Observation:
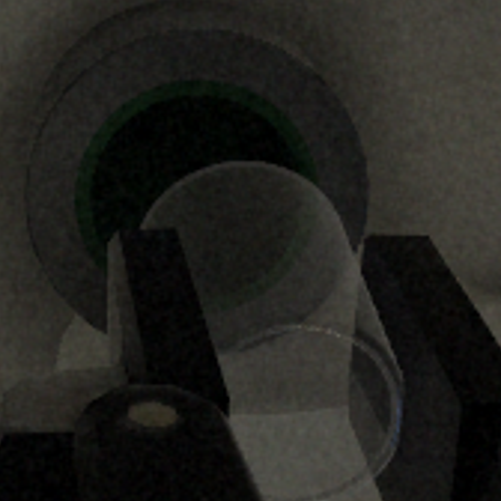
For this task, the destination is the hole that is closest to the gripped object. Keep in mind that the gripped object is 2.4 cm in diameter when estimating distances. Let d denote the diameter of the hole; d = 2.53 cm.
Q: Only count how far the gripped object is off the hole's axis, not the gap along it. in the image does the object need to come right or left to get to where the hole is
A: left
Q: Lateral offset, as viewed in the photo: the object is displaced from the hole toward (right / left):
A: Right
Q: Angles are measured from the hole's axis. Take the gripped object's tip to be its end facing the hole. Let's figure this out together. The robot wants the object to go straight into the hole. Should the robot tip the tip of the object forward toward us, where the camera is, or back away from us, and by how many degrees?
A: Back away from us, 8 degrees.
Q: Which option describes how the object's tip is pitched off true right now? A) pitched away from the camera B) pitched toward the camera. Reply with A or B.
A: B
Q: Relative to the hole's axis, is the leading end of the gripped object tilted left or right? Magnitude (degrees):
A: 1° left
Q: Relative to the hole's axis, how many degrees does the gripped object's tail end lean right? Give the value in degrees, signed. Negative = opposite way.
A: 1
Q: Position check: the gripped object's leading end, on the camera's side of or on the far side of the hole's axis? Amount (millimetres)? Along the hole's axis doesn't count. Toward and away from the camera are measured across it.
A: 4 mm to the far side
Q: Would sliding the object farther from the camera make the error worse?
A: Yes
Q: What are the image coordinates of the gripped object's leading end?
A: (239, 260)
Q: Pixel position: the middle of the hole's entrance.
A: (196, 198)
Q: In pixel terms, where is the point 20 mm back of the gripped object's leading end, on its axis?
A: (270, 345)
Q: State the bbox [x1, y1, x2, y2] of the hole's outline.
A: [90, 95, 302, 299]
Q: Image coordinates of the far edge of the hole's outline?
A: (226, 294)
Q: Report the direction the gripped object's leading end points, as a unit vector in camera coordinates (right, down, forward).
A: [-0.02, -0.34, 0.94]
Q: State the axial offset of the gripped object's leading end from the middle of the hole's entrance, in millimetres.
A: 14
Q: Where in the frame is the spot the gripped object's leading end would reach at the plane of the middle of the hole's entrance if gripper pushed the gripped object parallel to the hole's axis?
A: (226, 223)
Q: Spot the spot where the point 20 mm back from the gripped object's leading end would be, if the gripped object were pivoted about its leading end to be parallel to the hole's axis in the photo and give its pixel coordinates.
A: (259, 321)
